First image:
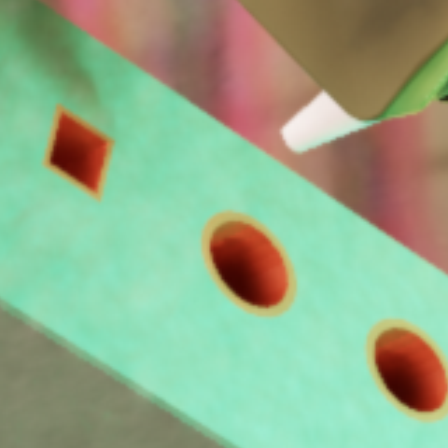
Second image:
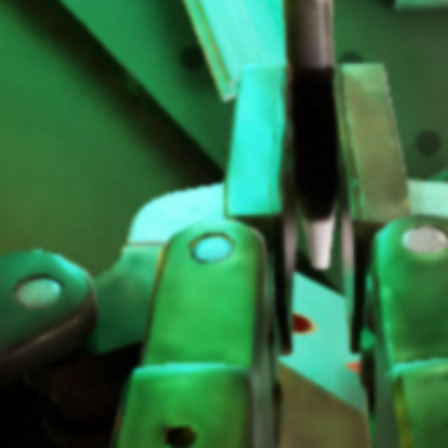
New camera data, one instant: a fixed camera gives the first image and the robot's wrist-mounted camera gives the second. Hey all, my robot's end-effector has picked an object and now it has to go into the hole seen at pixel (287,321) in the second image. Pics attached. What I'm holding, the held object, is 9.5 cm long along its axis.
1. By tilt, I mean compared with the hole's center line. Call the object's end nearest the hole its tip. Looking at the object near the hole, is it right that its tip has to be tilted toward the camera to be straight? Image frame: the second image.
Yes

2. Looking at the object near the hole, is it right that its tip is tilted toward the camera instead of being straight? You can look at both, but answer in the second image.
No

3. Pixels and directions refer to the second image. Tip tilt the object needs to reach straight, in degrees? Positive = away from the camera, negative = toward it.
-5°

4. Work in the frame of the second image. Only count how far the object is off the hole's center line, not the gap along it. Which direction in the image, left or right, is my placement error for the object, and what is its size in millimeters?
Right, 3.7 mm

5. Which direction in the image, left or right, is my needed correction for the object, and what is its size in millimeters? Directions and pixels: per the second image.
Left, 3.7 mm

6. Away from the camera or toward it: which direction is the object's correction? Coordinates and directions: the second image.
Away from the camera.

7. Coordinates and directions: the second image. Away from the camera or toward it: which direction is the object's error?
Toward the camera.

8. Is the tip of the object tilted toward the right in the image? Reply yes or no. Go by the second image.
yes
